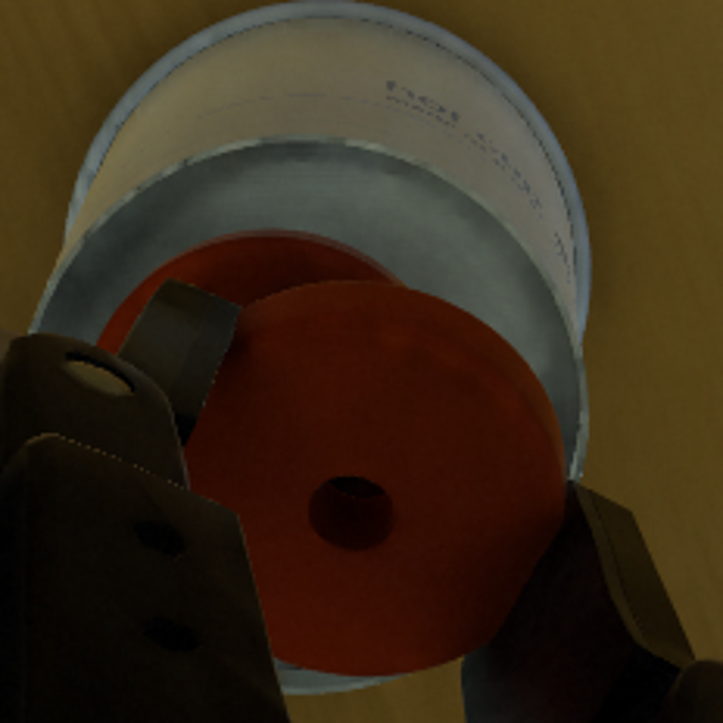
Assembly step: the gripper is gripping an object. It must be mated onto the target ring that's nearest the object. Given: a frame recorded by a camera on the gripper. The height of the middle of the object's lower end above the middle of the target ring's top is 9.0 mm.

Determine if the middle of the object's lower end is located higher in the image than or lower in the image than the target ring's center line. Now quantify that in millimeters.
lower, 1 mm
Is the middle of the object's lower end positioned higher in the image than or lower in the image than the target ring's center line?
lower
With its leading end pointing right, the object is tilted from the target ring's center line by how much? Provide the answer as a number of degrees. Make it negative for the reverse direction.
+6.6
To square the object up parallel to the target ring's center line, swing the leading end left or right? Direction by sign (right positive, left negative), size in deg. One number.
-6.6
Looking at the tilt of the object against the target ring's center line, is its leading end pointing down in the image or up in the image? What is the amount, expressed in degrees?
up, 16.6°
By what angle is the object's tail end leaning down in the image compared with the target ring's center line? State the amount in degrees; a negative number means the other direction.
+16.6
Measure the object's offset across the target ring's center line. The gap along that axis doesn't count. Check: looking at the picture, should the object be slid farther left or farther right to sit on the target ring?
Farther left
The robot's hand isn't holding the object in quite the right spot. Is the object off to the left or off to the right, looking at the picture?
It's off to the right.
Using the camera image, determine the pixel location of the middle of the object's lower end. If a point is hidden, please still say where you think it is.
[364, 456]
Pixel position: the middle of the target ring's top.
[269, 428]
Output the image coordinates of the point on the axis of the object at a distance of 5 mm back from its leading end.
[357, 484]
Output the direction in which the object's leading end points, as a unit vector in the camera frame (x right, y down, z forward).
[0.07, -0.44, 0.90]
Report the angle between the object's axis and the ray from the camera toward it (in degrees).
31.8°
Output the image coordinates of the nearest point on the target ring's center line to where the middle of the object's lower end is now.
[263, 450]
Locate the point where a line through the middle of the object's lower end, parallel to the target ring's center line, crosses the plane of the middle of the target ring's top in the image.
[364, 433]
